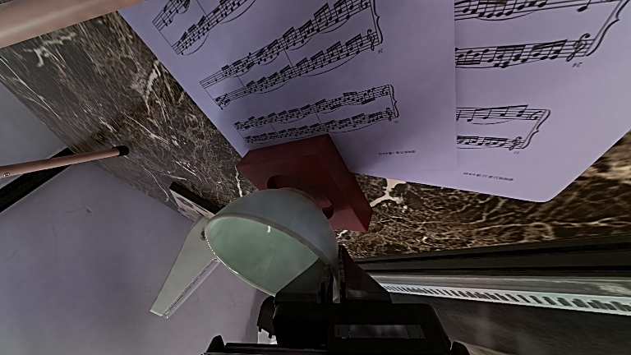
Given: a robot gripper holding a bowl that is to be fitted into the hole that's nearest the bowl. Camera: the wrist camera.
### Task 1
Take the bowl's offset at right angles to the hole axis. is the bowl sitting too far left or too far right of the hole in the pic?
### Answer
too far right
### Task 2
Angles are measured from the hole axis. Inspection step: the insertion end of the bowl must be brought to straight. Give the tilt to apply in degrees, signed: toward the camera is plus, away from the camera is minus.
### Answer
12°
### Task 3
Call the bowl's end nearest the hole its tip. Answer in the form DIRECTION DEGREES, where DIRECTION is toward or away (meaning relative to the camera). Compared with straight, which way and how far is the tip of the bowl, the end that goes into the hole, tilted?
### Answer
away 12
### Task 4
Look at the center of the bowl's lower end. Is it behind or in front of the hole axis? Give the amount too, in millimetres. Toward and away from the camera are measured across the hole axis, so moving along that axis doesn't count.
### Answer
Hard to tell from this view: probably between 2.0 mm in front and 8.0 mm behind. I'd look again from closer, or from another side.
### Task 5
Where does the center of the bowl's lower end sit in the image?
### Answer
(296, 208)
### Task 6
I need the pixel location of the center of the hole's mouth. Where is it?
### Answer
(299, 200)
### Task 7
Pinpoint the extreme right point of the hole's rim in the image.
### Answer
(331, 217)
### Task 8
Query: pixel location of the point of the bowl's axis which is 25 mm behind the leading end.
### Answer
(286, 228)
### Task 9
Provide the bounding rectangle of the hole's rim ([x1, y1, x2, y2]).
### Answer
[267, 174, 333, 220]
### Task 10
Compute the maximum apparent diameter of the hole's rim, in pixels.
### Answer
74
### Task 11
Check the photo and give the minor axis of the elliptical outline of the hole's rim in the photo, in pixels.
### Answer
33
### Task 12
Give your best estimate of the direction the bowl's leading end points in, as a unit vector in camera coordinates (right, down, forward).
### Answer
[0.30, -0.62, 0.72]
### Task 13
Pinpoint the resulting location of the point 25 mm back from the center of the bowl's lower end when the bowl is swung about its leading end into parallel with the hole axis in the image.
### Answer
(285, 230)
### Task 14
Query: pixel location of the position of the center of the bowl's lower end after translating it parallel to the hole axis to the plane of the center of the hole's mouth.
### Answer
(300, 201)
